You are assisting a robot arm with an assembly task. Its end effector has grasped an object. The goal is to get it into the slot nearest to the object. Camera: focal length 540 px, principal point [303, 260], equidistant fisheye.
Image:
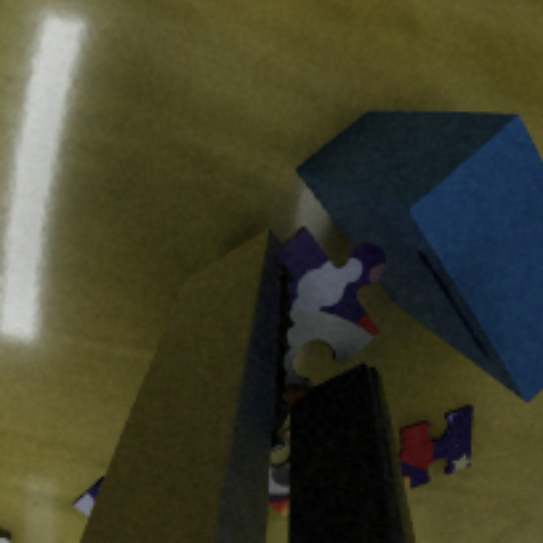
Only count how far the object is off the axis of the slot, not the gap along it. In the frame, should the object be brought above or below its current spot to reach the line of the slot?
Below
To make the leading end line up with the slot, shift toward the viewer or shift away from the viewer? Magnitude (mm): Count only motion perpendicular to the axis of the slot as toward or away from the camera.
Can't tell exactly from this view: probably between 8 mm toward and 2 mm away. I'd look again from closer, or from another side.
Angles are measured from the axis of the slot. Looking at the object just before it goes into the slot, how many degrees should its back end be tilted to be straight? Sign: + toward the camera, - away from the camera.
-4.5°
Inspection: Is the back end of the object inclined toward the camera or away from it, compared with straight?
The back end is inclined 4.5° toward the camera.
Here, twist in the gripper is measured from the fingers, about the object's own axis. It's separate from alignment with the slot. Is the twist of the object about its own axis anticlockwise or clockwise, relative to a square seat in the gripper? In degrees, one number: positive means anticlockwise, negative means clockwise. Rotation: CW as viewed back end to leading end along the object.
-0.1
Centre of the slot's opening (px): [455, 306]
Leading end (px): [380, 249]
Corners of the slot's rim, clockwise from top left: [413, 247], [423, 252], [491, 359], [481, 352]
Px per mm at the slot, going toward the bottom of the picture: 4.8
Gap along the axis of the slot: 3 mm
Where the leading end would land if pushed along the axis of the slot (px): [391, 240]
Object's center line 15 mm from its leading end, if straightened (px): [326, 295]
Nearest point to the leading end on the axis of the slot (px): [444, 317]
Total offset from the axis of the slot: 20 mm
